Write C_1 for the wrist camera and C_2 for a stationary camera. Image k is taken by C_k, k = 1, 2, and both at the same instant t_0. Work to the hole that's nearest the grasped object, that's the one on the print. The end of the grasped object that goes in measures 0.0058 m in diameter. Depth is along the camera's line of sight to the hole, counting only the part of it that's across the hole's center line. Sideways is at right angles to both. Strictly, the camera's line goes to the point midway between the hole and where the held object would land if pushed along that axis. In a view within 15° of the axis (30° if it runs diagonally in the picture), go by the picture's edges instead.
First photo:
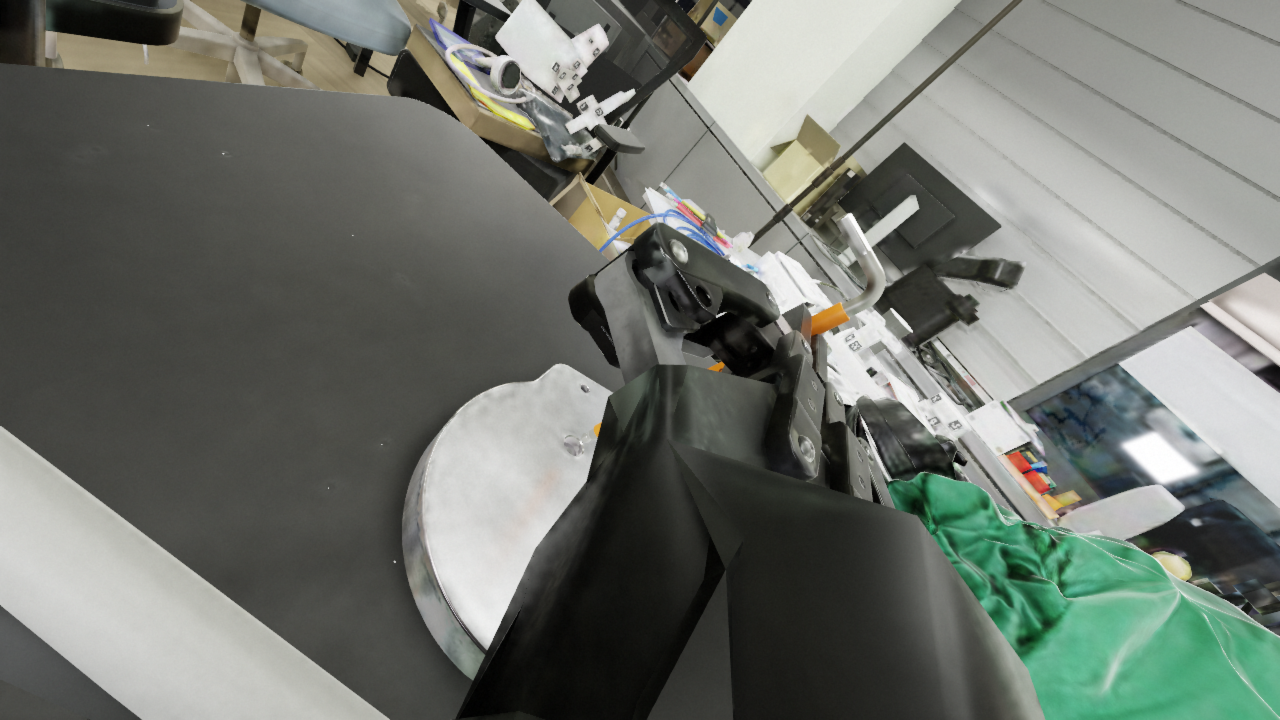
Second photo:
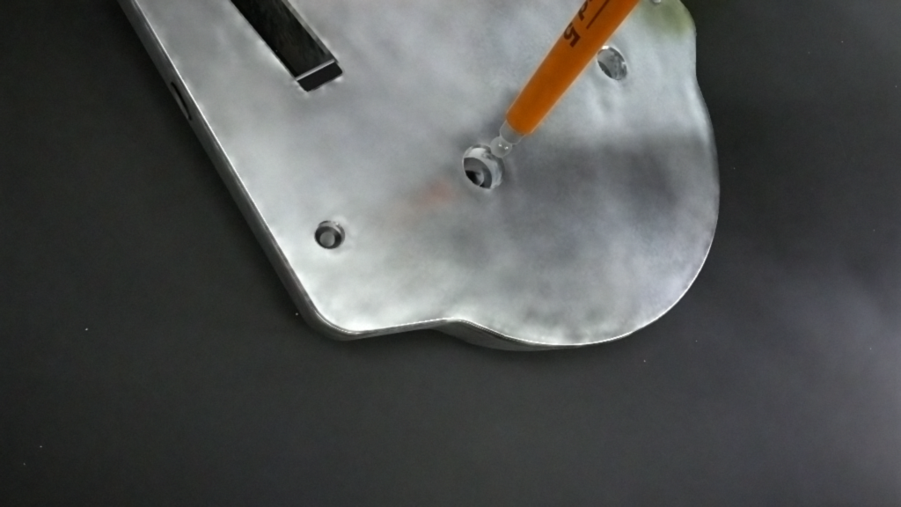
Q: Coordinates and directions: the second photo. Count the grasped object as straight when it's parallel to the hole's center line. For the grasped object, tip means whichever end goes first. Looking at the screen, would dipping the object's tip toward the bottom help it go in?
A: No
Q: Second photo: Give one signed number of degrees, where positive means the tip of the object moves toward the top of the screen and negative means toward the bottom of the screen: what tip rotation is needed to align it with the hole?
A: 7.5
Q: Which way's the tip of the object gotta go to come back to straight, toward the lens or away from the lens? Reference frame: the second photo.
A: Away
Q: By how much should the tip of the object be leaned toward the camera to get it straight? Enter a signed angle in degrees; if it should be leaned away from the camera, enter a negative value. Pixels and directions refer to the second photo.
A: -8.9°
